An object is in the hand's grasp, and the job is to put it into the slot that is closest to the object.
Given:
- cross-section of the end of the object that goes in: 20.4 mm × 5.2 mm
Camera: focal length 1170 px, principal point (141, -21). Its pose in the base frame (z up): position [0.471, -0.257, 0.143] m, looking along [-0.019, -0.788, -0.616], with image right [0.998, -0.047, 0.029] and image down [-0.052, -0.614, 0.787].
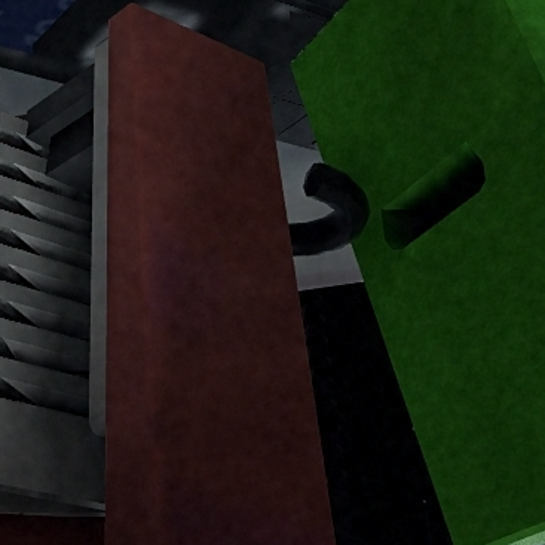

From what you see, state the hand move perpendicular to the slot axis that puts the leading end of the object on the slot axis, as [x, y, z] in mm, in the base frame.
[4.0, 8.6, -0.6]
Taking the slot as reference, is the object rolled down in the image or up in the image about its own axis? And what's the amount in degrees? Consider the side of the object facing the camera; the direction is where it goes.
4° down
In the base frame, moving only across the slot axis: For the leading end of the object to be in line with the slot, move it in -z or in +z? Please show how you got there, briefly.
Move down in the image ≈ -4.3 mm, along [0.00, -0.44, 0.90]
Move away from the camera ≈ -8.5 mm, along [-0.48, -0.79, -0.38]
z: -4.3 × 0.9 + -8.5 × -0.38 = -0.6 mm
Answer: -z
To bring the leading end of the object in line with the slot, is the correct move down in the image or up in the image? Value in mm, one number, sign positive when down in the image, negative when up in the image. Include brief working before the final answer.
Leading end at (345, 238), slot at (429, 199)
Gap along the axis ≈ 7.0 mm
Pushed straight in, it lands at (389, 236)
Its miss has a component of 34.6 px down in the image
Scale that way ≈ 8.11 px/mm
Offset = 34.6 / 8.11 = 4.3 mm
Answer: -4.3
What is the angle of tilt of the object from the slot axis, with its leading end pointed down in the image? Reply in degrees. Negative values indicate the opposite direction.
+22
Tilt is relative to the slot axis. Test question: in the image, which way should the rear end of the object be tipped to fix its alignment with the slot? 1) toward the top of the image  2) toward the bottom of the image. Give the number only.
2
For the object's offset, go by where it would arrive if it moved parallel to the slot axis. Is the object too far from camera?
Yes
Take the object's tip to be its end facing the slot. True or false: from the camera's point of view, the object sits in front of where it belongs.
False
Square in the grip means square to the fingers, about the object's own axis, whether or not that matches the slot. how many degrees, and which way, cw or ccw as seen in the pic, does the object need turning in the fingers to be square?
2° ccw
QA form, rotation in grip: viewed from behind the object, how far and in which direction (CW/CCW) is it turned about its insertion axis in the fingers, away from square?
2° CW
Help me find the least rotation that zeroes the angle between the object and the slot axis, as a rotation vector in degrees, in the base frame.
[11, 15, 14]
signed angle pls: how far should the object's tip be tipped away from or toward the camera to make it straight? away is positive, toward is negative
-7°
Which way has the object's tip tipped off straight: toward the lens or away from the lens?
Away from the lens, by 7°.
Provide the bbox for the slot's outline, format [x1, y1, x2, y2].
[381, 143, 484, 250]
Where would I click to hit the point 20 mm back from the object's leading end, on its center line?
(226, 179)
